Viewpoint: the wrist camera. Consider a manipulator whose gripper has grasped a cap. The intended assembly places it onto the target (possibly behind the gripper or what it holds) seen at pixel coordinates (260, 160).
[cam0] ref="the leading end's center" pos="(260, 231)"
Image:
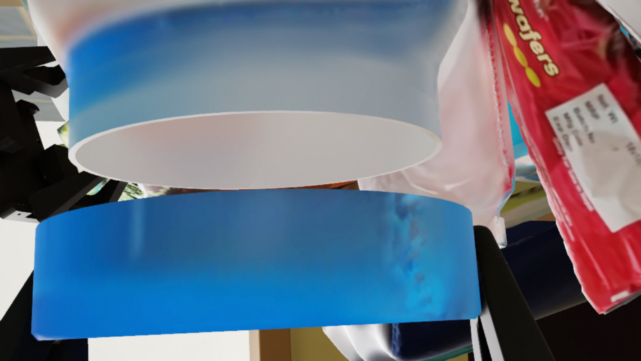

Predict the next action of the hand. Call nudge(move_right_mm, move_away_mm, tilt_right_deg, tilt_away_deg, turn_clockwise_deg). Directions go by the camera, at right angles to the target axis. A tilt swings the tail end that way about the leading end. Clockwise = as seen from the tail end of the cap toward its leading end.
nudge(0.4, 5.6, 0, 2, 0)

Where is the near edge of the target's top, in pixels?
(258, 110)

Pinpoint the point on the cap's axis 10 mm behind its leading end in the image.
(262, 285)

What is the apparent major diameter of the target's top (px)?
372

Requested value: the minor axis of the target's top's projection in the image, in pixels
78

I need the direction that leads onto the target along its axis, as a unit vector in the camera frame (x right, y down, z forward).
[-0.05, -0.98, 0.17]

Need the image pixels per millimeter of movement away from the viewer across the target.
1.0

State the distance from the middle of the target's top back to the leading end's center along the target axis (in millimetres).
15

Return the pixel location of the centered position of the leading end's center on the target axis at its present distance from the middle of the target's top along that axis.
(262, 234)

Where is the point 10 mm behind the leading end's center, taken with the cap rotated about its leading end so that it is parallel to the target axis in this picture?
(262, 285)

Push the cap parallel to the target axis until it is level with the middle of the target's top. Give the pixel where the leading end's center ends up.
(257, 154)
